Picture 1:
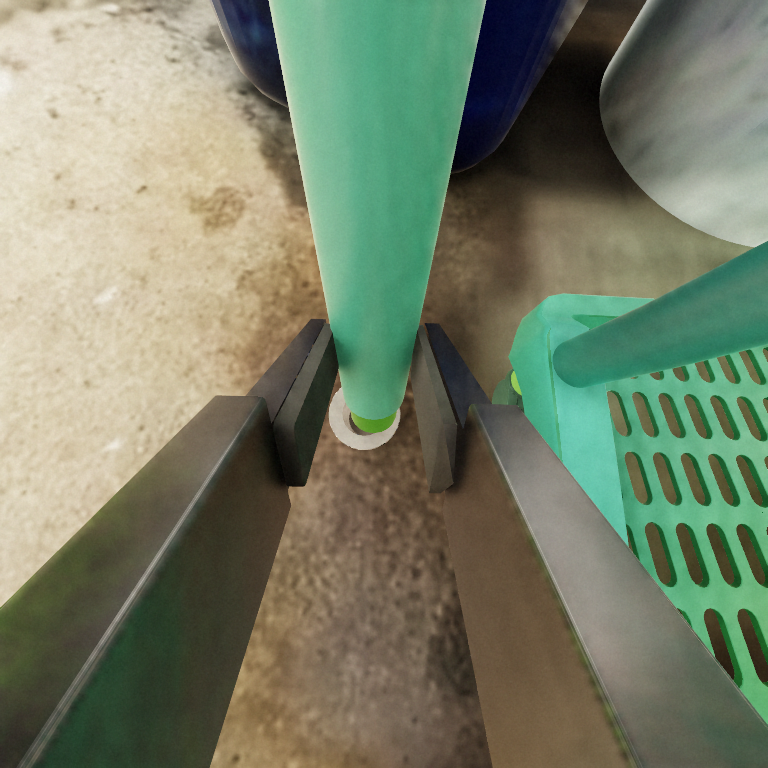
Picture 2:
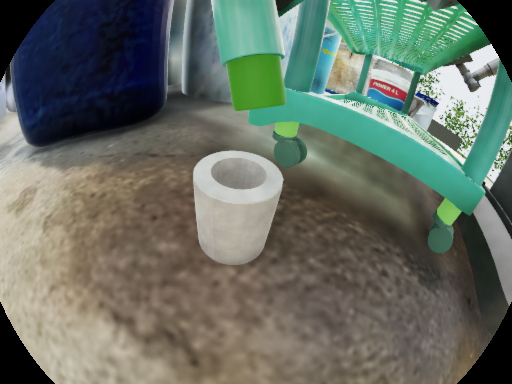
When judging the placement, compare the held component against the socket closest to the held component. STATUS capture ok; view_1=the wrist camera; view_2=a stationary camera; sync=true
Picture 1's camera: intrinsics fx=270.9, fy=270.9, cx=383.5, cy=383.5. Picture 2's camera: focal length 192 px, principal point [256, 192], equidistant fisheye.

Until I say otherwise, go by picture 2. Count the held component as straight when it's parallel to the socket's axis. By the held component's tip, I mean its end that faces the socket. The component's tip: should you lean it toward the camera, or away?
away
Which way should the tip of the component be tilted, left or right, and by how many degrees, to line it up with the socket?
Left, 17 degrees
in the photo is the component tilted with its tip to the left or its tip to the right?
right
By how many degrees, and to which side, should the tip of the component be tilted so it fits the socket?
17° to the left
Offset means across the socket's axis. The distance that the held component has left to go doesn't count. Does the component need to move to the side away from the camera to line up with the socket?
No
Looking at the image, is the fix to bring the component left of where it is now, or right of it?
The fix is to bring it left.
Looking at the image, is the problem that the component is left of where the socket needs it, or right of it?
It's right of it.
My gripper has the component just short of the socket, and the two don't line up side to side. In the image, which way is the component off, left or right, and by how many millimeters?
Right, 4.6 mm
